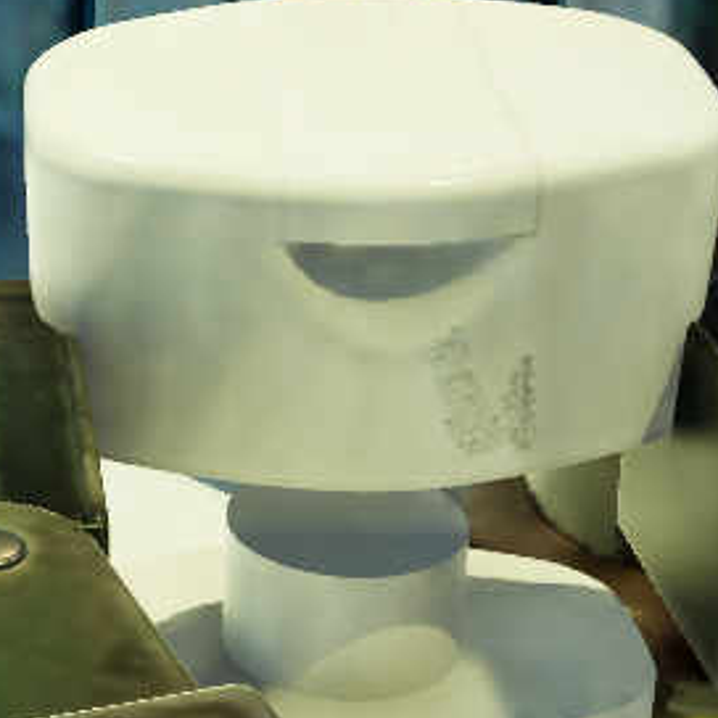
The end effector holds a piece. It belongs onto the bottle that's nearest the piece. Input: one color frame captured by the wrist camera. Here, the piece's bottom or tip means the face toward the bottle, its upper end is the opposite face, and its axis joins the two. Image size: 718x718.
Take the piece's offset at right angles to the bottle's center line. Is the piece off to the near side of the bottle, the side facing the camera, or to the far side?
near
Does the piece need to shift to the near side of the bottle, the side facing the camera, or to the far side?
far
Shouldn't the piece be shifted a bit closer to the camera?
No
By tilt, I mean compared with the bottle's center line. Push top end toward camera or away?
away
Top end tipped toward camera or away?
toward
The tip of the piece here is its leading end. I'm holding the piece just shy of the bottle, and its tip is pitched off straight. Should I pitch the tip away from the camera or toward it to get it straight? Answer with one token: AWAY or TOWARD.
TOWARD
